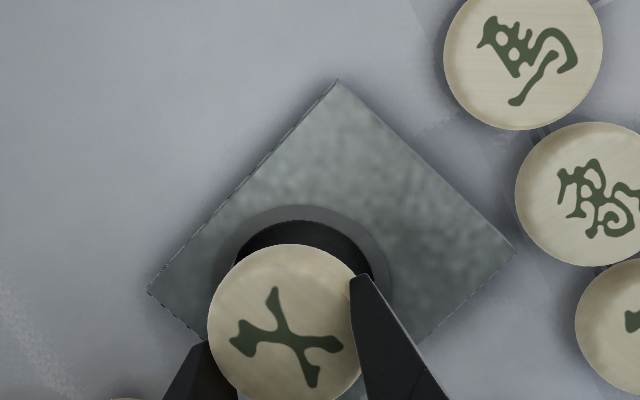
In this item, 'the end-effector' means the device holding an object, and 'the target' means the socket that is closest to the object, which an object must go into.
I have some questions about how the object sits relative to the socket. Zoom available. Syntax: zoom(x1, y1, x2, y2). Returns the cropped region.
zoom(170, 100, 460, 390)
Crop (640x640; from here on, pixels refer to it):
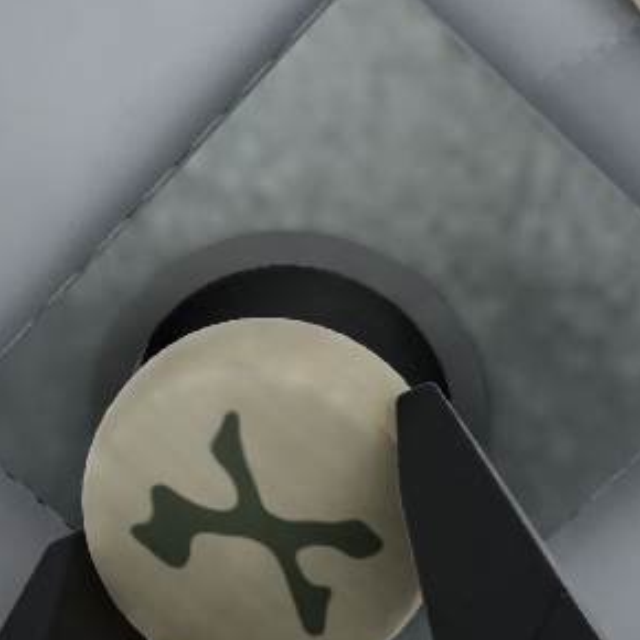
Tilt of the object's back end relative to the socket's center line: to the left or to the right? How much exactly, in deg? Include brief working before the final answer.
Leading end at x=279, y=472
10 mm back along its center line: x=259, y=514
If it were straight, that would be at x=270, y=514
The difference has a component of 10.6 px to the left
At about 10.18 px/mm, that's 10.6 / 10.18 = 1.0 mm
Its back end leans asin(1.0 / 10) = 6° that way, so its leading end points to the right
=> 6° left
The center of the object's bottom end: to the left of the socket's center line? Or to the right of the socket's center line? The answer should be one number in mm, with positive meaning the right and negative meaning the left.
0.1
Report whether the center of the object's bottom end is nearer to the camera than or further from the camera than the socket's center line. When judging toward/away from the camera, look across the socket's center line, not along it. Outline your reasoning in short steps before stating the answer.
Leading end at x=279, y=472, socket at x=288, y=422
Gap along the axis ≈ 17.9 mm
Pushed straight in, it lands at x=291, y=410
Its miss has a component of 13.0 px nearer to the camera
Scale that way ≈ 7.93 px/mm
Offset = 13.0 / 7.93 = 1.6 mm
=> Nearer
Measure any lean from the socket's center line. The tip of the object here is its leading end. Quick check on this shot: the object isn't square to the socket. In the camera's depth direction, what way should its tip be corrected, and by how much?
Away from the camera, 2°
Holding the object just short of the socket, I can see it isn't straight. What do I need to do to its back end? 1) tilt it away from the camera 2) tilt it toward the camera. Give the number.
2
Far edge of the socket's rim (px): x=259, y=568
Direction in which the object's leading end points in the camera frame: [0.15, -0.24, 0.96]
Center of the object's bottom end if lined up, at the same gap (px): x=275, y=486
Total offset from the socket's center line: 1.6 mm
